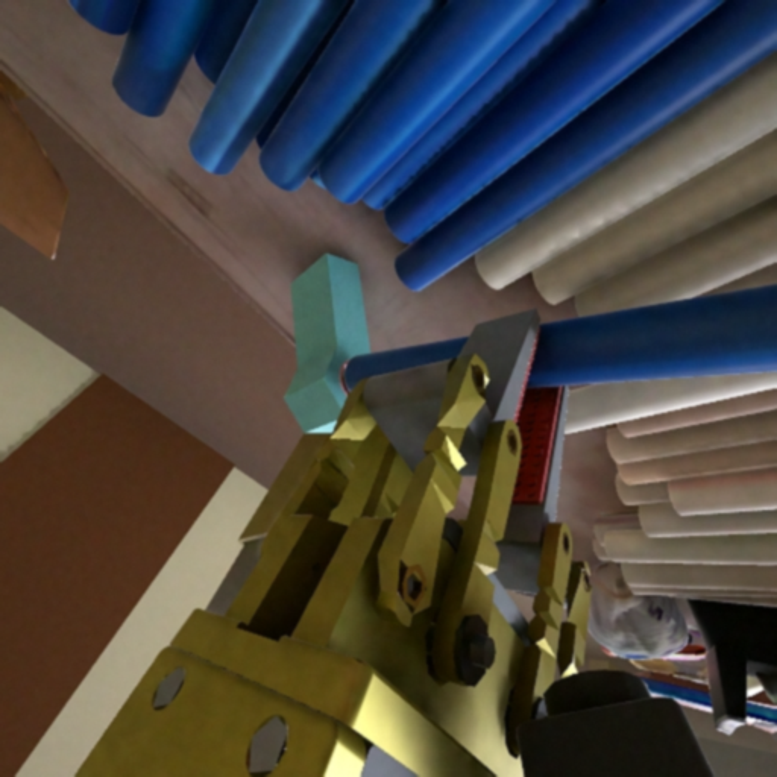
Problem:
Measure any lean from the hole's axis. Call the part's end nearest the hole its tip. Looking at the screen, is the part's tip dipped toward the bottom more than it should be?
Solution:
No

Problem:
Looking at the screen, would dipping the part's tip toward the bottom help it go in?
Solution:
Yes

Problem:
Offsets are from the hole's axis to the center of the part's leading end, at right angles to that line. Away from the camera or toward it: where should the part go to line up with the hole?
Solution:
Away from it

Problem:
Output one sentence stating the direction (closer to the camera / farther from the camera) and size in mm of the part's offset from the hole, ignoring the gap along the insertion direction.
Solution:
The part is 7.2 mm closer to the camera.
